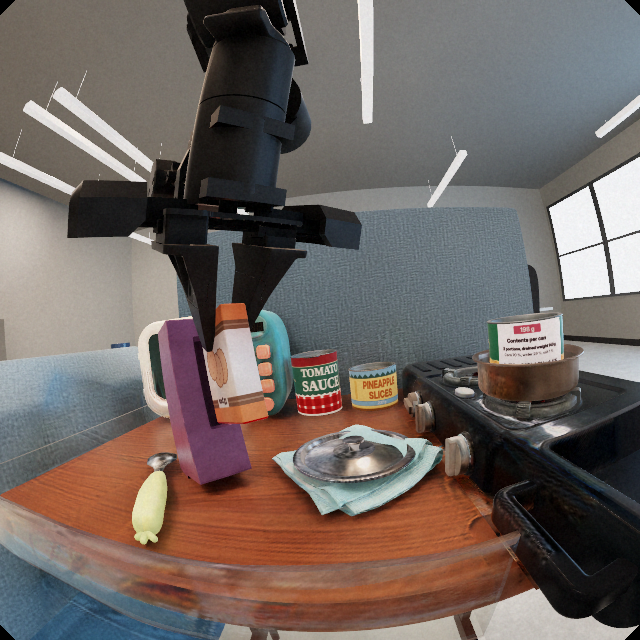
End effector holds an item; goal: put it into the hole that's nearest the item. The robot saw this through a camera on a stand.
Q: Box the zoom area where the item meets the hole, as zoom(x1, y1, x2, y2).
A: zoom(130, 260, 340, 470)
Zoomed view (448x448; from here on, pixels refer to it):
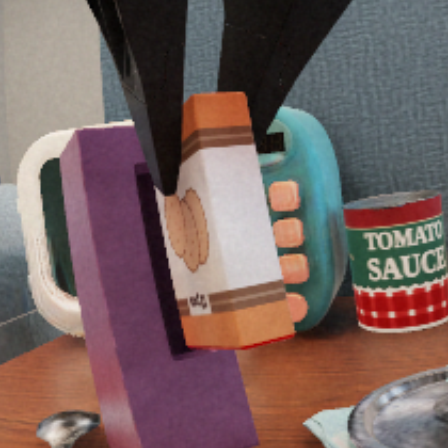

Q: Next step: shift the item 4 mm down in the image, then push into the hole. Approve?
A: Yes. It's already straight, so go ahead.
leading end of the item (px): (187, 240)
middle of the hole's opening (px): (174, 258)
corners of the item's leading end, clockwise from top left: (146, 140), (192, 136), (233, 338), (186, 349)
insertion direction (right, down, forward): [-0.61, 0.28, 0.74]
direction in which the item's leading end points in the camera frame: [-0.59, 0.29, 0.75]
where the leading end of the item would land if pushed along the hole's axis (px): (171, 246)
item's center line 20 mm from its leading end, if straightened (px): (208, 231)
